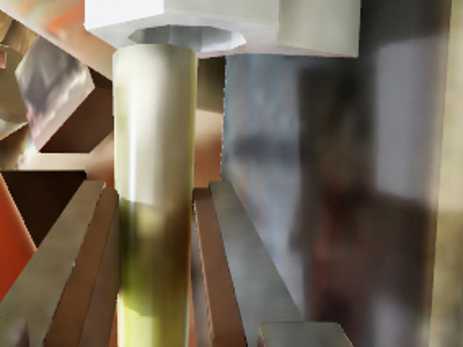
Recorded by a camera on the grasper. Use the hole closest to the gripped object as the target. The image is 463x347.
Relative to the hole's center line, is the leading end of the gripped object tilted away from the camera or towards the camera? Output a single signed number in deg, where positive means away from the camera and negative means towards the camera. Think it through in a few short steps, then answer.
If it were straight, the gripped object would be seen about 80° from end-on
It's seen about 77° from end-on
Its back end leans 80 - 77 = 3° towards the camera, so its leading end points away from the camera
Answer: 3
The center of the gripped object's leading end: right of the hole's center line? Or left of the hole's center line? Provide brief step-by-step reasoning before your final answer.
Leading end at (155, 55), hole at (186, 40)
Gap along the axis ≈ 2.2 mm
Pushed straight in, it lands at (155, 42)
Its miss has a component of 31.1 px left
Scale that way ≈ 6.0 px/mm
Offset = 31.1 / 6.0 = 5.2 mm
Answer: left
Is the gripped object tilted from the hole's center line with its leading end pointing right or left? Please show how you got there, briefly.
Leading end at (155, 55)
30 mm back along its center line: (153, 232)
If it were straight, that would be at (148, 231)
The difference has a component of 6.0 px right
At about 5.89 px/mm, that's 6.0 / 5.89 = 1.0 mm
Its back end leans asin(1.0 / 30) = 2° that way, so its leading end points left
Answer: left
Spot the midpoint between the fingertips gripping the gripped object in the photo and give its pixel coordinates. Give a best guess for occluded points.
(156, 225)
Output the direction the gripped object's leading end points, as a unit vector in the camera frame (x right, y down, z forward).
[0.01, -1.00, 0.03]
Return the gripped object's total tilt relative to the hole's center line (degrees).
4°
